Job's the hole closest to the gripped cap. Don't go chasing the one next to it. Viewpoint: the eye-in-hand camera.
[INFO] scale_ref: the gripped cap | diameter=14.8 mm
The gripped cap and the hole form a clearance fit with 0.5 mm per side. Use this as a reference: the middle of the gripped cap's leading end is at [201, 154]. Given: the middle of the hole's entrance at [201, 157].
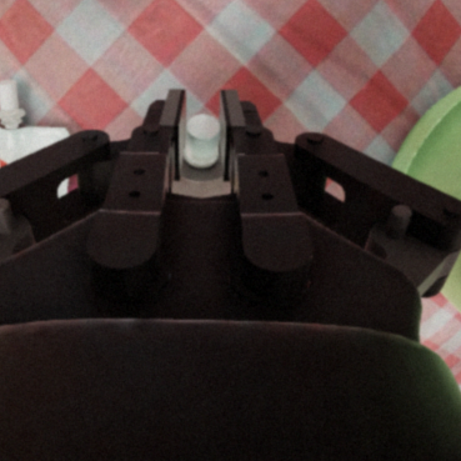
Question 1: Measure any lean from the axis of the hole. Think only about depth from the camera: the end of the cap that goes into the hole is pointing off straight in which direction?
Away from the camera
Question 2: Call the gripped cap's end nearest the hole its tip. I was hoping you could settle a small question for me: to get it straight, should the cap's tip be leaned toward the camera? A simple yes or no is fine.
Yes
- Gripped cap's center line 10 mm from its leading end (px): [202, 139]
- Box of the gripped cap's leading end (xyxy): [183, 141, 218, 168]
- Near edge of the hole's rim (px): [201, 170]
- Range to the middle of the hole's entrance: 16.9 cm
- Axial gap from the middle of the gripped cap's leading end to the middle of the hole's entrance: 1.0 mm
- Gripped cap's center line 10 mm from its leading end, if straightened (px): [201, 137]
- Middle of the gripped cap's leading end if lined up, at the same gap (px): [201, 155]
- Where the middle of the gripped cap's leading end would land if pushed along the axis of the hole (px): [201, 156]
